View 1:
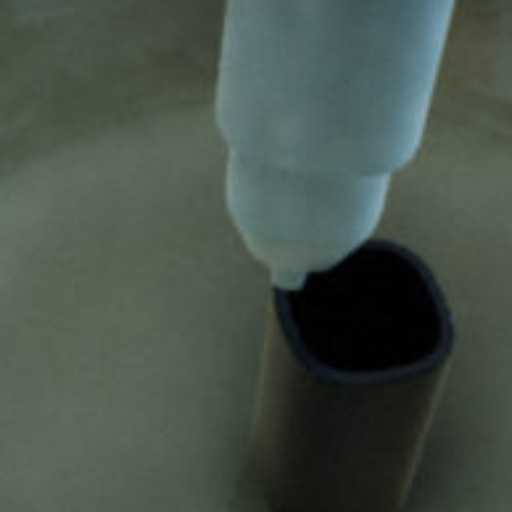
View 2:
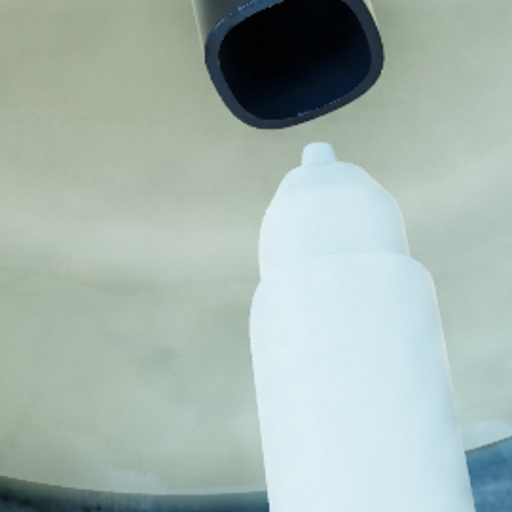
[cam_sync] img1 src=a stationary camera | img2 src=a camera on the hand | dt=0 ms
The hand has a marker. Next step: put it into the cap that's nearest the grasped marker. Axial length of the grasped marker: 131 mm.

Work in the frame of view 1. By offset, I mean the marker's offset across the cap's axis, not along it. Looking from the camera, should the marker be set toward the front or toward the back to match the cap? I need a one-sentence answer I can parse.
It should be set toward the back.
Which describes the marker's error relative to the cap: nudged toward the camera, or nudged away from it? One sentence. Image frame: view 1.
It's nudged toward the camera.
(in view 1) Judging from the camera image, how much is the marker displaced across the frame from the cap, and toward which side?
8.0 mm toward the left
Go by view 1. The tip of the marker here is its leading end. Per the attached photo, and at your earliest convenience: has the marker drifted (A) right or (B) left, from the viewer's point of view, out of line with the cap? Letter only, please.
B
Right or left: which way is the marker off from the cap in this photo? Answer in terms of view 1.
It's off to the left.
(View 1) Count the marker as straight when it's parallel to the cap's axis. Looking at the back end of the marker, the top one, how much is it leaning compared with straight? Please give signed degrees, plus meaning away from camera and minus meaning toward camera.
+5°
